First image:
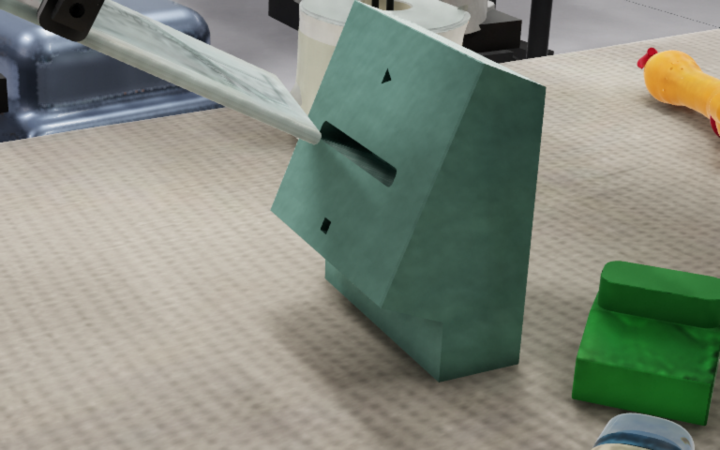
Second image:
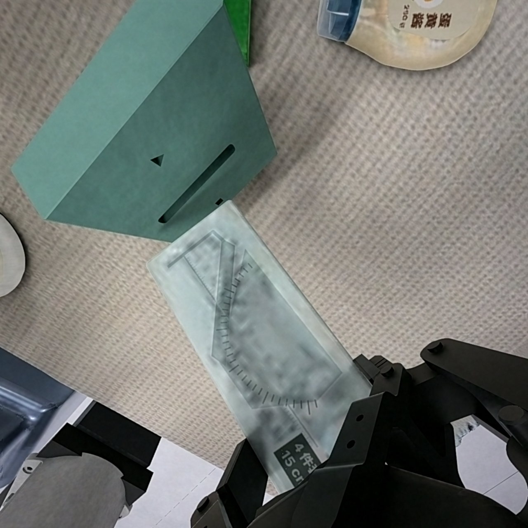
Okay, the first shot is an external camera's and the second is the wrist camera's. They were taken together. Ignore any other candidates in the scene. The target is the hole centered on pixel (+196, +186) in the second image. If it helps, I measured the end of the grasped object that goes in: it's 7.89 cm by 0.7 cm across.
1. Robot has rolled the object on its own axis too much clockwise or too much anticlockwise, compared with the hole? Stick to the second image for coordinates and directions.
clockwise

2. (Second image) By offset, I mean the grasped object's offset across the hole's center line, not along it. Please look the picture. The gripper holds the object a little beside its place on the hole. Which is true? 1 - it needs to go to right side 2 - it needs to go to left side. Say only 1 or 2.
1

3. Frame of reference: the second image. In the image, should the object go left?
No

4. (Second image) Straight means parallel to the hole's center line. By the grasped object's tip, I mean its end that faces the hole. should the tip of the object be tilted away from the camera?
no

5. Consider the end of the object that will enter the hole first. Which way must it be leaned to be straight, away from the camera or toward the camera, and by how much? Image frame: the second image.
Toward the camera, 4°

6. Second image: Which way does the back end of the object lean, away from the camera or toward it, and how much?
Toward the camera, 4 degrees.

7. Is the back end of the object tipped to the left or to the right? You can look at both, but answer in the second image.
left

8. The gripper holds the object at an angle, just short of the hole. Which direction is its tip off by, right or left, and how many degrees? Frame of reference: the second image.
Right, 4 degrees
